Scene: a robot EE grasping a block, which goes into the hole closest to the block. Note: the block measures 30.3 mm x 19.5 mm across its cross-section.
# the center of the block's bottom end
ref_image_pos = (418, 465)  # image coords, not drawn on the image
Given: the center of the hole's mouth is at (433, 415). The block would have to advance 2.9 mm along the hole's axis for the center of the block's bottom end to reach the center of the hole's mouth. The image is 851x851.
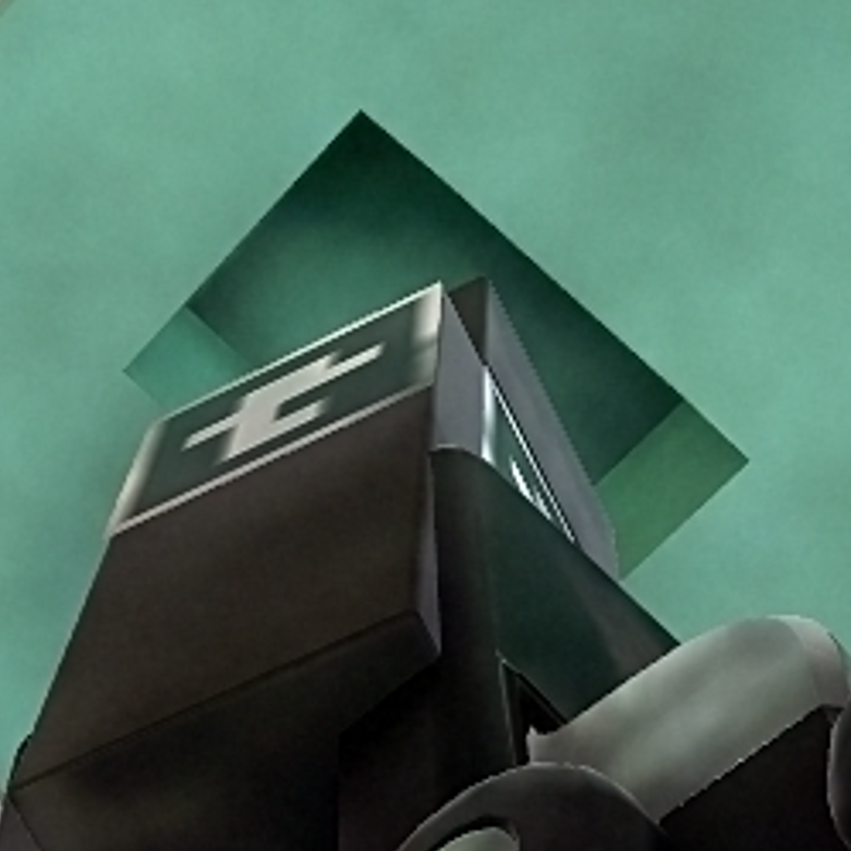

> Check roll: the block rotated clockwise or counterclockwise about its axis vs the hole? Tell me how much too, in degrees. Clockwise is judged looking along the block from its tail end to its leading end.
clockwise, 20.8°
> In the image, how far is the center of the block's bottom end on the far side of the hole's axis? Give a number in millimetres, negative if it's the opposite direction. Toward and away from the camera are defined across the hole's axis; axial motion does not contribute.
2.6
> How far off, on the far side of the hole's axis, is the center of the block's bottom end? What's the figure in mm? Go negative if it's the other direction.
2.6
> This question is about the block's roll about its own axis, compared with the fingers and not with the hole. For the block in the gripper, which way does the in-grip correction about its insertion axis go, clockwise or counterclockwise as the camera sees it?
counterclockwise
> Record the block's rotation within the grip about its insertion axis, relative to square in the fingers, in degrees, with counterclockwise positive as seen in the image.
-14.3°
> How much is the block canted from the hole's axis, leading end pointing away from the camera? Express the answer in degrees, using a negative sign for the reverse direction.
1.5
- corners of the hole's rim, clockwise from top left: (362, 107), (754, 460), (497, 696), (118, 372)
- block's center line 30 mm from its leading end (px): (402, 645)
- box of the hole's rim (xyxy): [118, 107, 754, 696]
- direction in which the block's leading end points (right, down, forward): [0.13, -0.37, 0.92]
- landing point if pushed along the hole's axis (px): (419, 450)
